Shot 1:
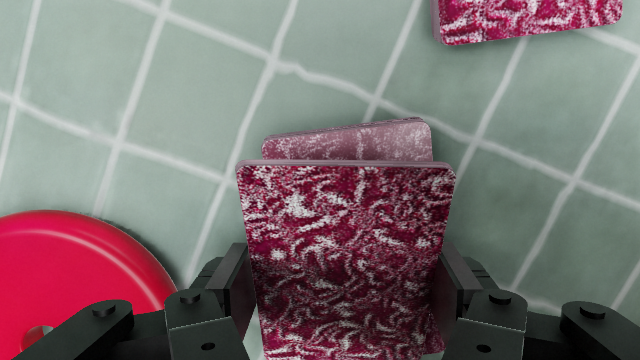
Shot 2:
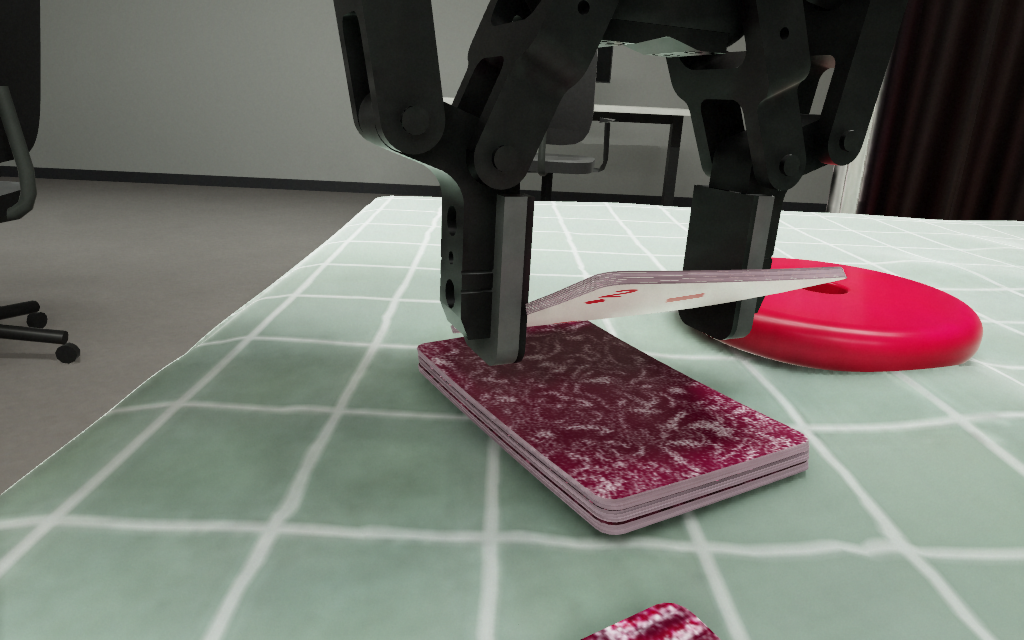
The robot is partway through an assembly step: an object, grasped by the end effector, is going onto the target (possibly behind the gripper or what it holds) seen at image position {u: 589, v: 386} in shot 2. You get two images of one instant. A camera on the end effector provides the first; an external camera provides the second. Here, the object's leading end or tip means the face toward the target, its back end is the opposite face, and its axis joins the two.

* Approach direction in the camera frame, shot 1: [0.02, -0.21, 0.98]
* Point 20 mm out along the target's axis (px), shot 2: (596, 310)
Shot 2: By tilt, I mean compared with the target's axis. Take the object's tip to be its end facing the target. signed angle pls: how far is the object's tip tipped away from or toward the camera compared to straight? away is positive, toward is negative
-21°
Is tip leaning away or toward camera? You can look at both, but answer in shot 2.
toward
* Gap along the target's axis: 18.6 mm
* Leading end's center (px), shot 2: (617, 313)
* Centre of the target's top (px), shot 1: (357, 251)
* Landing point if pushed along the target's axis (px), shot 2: (610, 383)
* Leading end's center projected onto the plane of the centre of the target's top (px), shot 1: (340, 251)
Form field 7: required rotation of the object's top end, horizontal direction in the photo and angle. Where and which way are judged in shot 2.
Right, 12°
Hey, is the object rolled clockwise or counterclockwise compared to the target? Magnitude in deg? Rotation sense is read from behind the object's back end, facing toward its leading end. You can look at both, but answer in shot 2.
Clockwise, 6 degrees
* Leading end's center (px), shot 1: (342, 272)
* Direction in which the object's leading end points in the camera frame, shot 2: [0.10, 0.99, -0.07]
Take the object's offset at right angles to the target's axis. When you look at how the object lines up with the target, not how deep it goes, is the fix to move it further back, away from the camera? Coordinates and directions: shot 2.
No
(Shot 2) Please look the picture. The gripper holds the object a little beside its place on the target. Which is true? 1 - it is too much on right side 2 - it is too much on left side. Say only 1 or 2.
1
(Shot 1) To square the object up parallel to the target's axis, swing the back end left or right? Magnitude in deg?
Right, 4 degrees
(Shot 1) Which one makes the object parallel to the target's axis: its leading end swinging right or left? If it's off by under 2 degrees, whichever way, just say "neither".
Left
